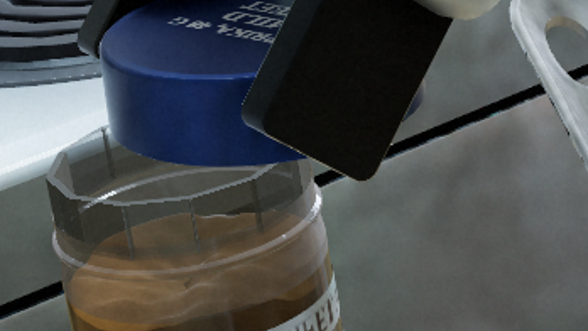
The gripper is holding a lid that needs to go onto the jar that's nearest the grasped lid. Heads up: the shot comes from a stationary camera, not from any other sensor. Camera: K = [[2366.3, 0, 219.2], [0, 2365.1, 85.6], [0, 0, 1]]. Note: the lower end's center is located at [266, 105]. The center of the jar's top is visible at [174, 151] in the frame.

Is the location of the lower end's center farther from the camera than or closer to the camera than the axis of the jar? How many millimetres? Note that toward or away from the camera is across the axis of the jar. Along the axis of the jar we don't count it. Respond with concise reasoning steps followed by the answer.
Lower end at [266, 105], jar at [174, 151]
Gap along the axis ≈ 12.6 mm
Pushed straight on, it lands at [279, 181]
Its miss has a component of 47.4 px closer to the camera
Scale that way ≈ 2.32 px/mm
Offset = 47.4 / 2.32 = 20.4 mm
So: 20.4 mm closer
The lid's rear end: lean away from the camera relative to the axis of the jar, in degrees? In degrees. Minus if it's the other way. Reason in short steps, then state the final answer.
Lower end at [266, 105]
10 mm back along its center line: [258, 43]
If it were straight, that would be at [256, 44]
The difference has a component of 0.2 px closer to the camera
At about 2.14 px/mm, that's 0.2 / 2.14 = 0.1 mm
Its rear end leans asin(0.1 / 10) = 1° that way, so its lower end points farther from the camera
So: -1
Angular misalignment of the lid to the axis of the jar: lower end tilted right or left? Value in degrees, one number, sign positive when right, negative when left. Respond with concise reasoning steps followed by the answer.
Lower end at [266, 105]
10 mm back along its center line: [258, 43]
If it were straight, that would be at [256, 44]
The difference has a component of 2.5 px right
At about 6.63 px/mm, that's 2.5 / 6.63 = 0.4 mm
Its rear end leans asin(0.4 / 10) = 2° that way, so its lower end points left
So: -2
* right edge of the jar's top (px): [302, 128]
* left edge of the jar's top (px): [46, 174]
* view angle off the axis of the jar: 69°
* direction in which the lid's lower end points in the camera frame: [0.12, 0.93, 0.34]
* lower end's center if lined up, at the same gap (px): [161, 79]
